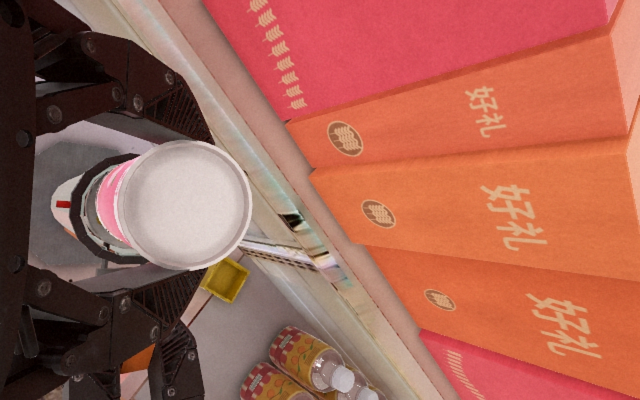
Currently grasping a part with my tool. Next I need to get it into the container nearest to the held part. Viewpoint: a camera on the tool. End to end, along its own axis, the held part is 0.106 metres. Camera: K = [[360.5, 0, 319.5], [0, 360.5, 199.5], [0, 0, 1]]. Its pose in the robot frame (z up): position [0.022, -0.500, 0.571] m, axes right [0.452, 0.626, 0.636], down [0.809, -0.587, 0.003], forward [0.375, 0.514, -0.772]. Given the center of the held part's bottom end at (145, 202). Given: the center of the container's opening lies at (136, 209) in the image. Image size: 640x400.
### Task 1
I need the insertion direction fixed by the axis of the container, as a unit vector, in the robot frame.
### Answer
[0.00, 0.00, -1.00]

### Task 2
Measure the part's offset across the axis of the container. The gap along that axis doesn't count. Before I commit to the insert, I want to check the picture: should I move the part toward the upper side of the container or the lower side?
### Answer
Move it toward the lower side in the picture.

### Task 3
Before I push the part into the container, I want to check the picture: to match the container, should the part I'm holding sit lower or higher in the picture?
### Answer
lower

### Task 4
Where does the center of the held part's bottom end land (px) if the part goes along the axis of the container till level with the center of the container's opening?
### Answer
(144, 202)

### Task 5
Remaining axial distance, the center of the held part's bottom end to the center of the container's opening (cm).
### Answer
Unclear from nearly end-on: roughly 0 to 1.3 cm. A side view would help.

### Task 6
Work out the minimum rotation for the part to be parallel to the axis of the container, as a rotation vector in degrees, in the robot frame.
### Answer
[-3, 1, 0]

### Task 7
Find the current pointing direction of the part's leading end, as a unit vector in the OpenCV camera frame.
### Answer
[-0.60, -0.01, 0.80]

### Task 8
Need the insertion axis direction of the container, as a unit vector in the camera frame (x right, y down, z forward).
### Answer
[-0.64, 0.00, 0.77]

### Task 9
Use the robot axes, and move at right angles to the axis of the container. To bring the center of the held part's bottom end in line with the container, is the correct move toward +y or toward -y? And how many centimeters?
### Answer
-y, 0.7 cm

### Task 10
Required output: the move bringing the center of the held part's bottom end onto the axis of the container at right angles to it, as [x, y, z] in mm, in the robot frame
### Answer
[1.1, -7.0, 0.0]

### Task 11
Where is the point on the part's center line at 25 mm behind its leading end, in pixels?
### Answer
(153, 202)
